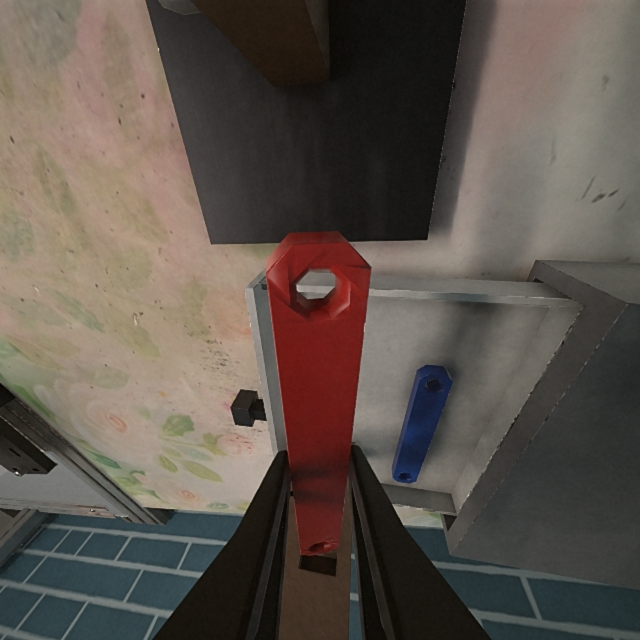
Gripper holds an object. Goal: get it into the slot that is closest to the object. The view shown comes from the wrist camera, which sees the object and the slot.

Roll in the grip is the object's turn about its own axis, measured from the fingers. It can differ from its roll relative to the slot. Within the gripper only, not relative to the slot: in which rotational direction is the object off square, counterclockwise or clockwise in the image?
Counterclockwise

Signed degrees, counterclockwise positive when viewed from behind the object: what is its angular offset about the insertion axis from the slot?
+18

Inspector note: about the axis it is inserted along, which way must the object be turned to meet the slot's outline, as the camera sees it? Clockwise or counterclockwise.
clockwise

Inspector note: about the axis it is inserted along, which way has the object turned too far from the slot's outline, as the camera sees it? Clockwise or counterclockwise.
counterclockwise

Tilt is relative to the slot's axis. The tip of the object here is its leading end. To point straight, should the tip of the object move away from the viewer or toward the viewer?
toward
